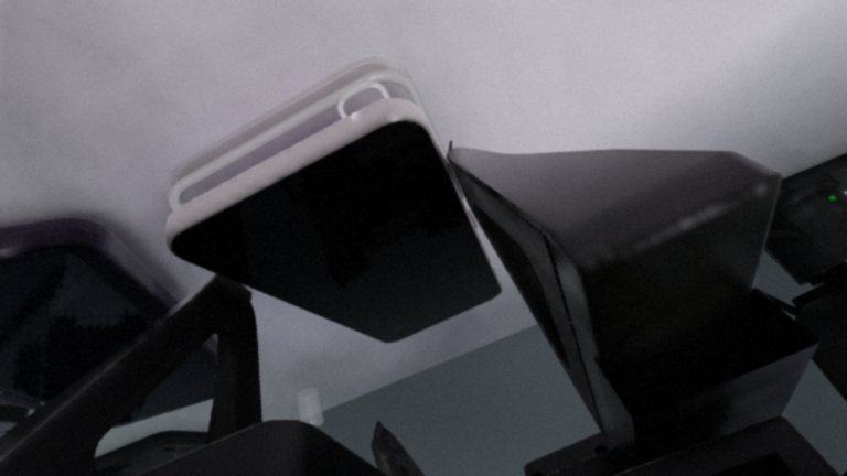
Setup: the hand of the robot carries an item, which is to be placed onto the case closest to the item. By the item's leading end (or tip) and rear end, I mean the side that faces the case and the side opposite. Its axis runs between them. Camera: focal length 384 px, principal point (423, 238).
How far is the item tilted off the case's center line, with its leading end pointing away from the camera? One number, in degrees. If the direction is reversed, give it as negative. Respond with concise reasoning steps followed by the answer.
If it were straight, the item would be seen about 61° from end-on
It's seen about 62° from end-on
Its rear end leans 62 - 61 = 1° farther from the camera, so its leading end points closer to the camera
Final answer: -1
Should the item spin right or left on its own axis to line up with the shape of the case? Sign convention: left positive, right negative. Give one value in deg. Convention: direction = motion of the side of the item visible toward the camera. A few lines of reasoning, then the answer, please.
Across its leading end, its midline runs from (315, 296) to (470, 222)
Matched to the case, that would run from (315, 297) to (470, 222)
So it's rolled about 0°
Final answer: 0
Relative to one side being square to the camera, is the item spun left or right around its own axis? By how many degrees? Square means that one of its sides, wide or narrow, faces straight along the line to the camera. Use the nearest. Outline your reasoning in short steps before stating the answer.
Across its leading end, its midline runs from (315, 296) to (470, 222)
Square to the camera, that would run from (305, 289) to (472, 232)
So it's rolled about 14° left
Final answer: Left, 14 degrees
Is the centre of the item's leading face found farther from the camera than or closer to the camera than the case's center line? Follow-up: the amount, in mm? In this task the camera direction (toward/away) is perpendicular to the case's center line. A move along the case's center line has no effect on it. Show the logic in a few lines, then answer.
Leading end at (390, 260), case at (389, 248)
Gap along the axis ≈ 7.6 mm
Pushed straight on, it lands at (385, 245)
Its miss has a component of 4.9 px closer to the camera
Scale that way ≈ 1.24 px/mm
Offset = 4.9 / 1.24 = 4.0 mm
Final answer: Closer, 4.0 mm
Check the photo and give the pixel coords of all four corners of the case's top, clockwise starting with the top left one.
(145, 202), (404, 55), (499, 269), (383, 324)
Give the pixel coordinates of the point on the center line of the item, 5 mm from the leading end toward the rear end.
(394, 271)
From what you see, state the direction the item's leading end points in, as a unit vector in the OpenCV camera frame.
[-0.32, -0.81, 0.49]
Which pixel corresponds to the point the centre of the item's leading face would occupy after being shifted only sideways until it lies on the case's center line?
(394, 264)
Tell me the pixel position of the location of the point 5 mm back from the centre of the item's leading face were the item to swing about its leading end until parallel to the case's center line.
(394, 271)
